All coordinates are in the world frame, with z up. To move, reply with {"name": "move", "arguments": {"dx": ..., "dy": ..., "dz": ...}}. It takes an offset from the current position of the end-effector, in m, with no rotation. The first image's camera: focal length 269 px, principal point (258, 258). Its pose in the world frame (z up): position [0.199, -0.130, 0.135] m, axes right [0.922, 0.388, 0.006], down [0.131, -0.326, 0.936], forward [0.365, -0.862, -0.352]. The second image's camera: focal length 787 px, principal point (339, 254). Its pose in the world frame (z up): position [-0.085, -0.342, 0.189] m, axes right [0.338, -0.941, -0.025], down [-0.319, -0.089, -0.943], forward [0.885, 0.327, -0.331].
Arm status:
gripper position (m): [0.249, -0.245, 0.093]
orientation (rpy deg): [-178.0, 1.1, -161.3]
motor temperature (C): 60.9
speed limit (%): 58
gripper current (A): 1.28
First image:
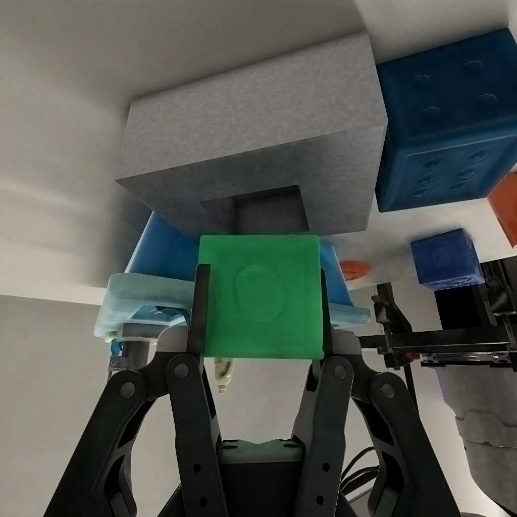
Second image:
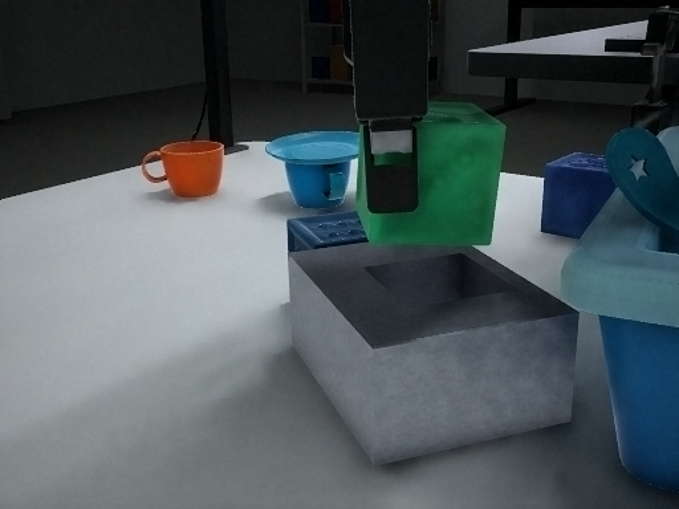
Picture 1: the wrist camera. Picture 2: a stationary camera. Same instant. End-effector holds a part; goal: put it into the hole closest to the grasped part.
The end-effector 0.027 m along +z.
{"name": "move", "arguments": {"dx": 0.000, "dy": 0.000, "dz": 0.027}}
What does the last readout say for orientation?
[-178.0, 1.1, -161.3]
